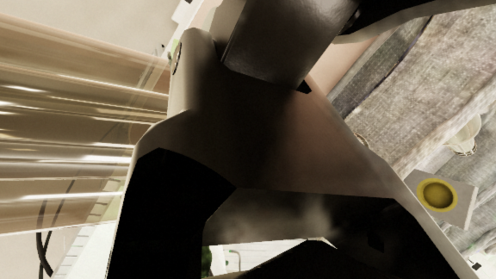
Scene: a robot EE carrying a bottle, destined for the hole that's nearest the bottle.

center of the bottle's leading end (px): (352, 151)
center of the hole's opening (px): (435, 194)
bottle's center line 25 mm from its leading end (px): (330, 149)
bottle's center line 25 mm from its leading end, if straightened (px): (330, 142)
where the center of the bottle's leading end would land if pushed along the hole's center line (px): (438, 188)

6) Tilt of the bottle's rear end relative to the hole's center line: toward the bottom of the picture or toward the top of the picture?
down

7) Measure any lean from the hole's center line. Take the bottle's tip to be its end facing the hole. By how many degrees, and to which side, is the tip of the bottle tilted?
4° to the right

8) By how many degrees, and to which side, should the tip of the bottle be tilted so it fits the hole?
4° to the left

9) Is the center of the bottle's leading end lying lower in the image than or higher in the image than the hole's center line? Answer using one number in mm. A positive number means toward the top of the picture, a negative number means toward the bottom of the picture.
+6

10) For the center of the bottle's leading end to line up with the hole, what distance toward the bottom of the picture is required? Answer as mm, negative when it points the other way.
+6
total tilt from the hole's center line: 10°
